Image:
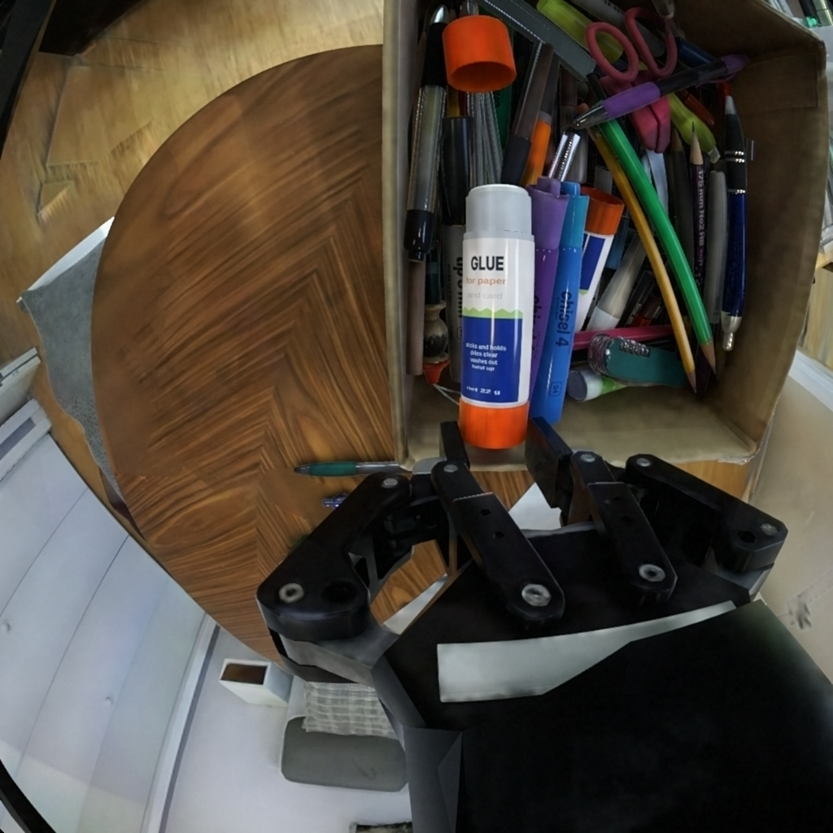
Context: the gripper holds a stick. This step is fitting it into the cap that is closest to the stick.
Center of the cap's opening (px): [482, 77]
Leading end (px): [498, 191]
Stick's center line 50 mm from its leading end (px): [499, 321]
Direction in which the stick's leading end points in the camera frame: [-0.02, -0.96, -0.28]
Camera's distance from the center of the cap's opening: 18.0 cm
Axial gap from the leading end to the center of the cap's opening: 52 mm
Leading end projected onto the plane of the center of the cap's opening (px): [482, 77]
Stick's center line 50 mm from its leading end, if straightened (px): [509, 321]

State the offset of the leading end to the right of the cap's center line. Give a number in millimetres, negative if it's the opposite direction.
0

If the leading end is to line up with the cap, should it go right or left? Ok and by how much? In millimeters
0 mm

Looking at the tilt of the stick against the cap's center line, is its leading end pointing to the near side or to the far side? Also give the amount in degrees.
Near side, 0.6 deg

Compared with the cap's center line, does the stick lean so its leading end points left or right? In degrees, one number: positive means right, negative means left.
4.1
